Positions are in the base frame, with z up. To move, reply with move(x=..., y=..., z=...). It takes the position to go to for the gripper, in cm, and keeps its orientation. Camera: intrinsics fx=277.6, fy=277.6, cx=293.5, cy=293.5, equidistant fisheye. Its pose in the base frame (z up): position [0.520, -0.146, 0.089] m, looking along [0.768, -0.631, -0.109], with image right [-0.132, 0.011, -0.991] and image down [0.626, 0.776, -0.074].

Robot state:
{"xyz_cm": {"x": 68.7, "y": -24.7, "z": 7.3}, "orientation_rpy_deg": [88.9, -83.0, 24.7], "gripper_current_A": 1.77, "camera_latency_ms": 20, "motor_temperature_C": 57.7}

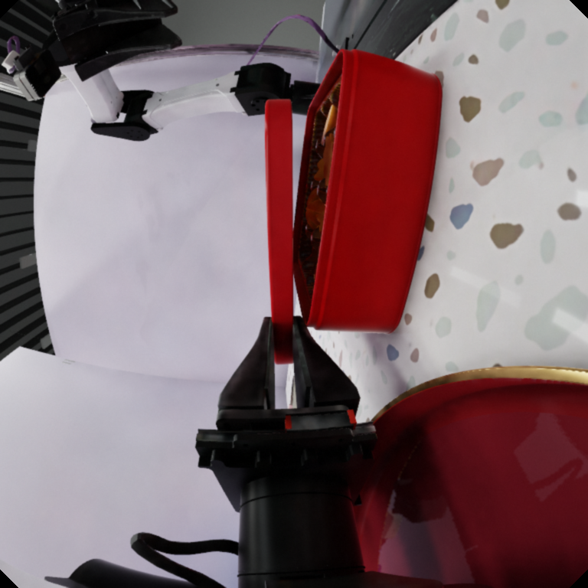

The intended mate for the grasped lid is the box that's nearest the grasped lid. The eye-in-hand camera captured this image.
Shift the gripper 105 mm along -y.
move(x=68.7, y=-35.2, z=7.3)
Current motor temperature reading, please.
57.7 C
